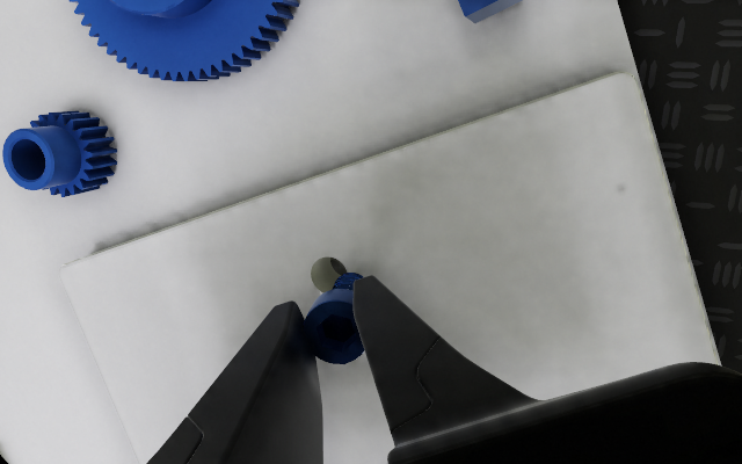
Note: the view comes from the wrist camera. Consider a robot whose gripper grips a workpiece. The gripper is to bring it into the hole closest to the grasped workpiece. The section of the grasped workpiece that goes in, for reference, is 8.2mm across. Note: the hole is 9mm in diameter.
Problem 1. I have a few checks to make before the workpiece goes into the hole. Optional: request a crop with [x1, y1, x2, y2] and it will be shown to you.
[250, 200, 420, 370]
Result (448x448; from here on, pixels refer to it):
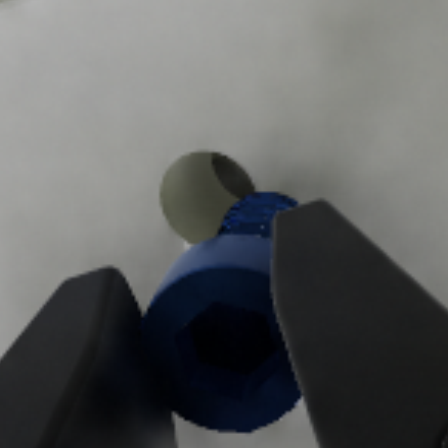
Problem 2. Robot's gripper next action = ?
Swing the workpiece's back end 12 degrees to the left, pivoting on its leading end. Move the workpiece 6.3 mm to the left and 2.0 mm toward the top of the picture. Then push it straight in.
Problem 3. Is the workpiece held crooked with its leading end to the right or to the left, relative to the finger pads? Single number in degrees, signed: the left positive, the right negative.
-3
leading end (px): x=268, y=235
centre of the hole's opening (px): x=207, y=200
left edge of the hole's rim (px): x=160, y=196
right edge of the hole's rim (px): x=256, y=204
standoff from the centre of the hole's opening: 2.1 mm
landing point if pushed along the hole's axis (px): x=275, y=227
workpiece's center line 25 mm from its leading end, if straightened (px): x=166, y=339
